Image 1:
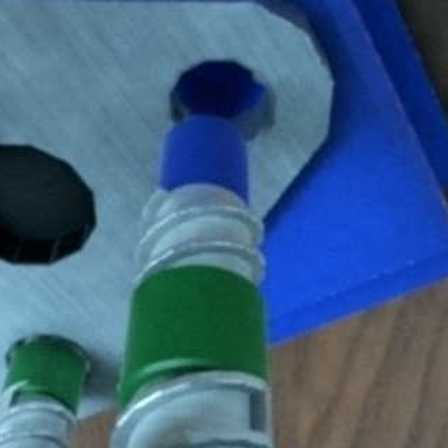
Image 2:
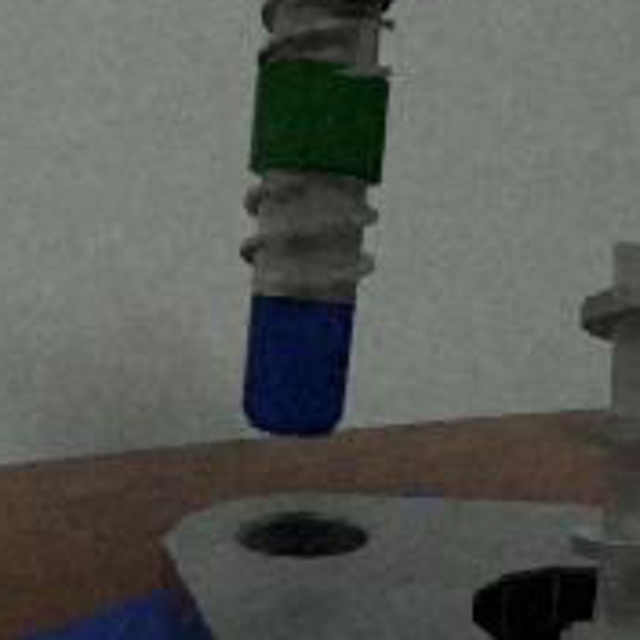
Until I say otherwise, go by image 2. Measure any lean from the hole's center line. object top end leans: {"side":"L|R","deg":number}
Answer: {"side":"R","deg":7.7}
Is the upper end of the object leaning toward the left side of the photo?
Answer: No
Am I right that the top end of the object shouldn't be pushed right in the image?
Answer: Yes
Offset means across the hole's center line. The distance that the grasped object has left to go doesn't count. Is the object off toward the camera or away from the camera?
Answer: toward the camera
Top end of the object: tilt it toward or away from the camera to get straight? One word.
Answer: toward
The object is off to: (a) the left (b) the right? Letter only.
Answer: a
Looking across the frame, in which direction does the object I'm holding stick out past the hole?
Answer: To the left.
